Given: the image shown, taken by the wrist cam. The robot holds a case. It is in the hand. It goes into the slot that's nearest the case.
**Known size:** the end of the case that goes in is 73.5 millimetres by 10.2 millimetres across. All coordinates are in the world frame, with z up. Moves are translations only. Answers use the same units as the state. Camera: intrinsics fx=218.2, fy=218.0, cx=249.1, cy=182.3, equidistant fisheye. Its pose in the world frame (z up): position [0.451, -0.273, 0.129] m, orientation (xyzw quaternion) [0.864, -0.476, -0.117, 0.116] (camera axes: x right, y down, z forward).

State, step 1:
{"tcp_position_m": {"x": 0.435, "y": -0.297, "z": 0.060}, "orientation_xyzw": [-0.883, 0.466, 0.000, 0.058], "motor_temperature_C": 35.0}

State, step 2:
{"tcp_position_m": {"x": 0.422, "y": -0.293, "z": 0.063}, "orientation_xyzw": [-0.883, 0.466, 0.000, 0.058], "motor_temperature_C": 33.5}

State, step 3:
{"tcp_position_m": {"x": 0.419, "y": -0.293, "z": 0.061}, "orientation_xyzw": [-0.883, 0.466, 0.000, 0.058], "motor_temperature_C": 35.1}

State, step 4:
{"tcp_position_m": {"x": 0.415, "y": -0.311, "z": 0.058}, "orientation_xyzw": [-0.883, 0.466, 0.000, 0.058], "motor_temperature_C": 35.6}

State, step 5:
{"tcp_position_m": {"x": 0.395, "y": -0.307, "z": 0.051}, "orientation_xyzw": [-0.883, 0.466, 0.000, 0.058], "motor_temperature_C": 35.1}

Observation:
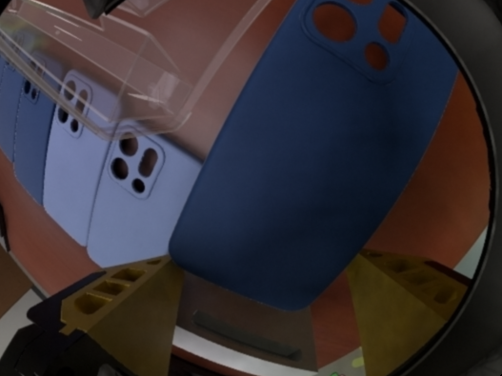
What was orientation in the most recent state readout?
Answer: [-0.883, 0.466, 0.000, 0.058]
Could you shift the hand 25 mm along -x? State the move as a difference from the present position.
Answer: {"x": -0.025, "y": 0.000, "z": 0.000}
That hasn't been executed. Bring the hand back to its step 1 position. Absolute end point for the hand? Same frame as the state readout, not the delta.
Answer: {"x": 0.435, "y": -0.297, "z": 0.060}
